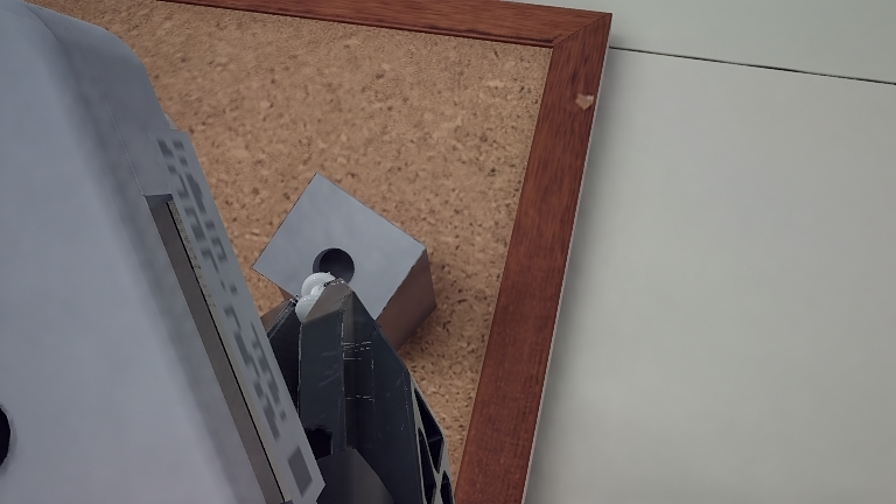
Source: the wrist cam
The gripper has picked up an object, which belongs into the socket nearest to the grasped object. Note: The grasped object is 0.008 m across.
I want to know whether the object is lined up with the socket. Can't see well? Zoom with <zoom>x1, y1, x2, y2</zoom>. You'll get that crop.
<zoom>280, 200, 400, 320</zoom>
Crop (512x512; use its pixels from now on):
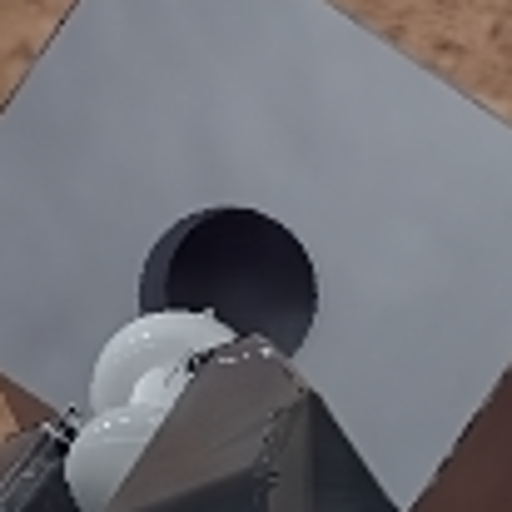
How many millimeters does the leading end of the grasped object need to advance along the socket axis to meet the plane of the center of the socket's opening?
Unclear from nearly end-on: roughly 10 to 34 mm. A look from the side would help.
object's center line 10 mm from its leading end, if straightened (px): (190, 314)
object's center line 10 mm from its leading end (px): (183, 378)
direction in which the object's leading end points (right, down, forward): [0.01, -0.31, 0.95]
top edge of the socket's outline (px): (228, 205)
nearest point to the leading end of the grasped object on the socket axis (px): (177, 308)
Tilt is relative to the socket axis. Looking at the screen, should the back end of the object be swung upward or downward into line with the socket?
upward
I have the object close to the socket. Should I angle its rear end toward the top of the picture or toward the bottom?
Top
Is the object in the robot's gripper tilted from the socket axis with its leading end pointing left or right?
right
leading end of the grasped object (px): (210, 308)
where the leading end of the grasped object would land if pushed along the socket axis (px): (257, 295)
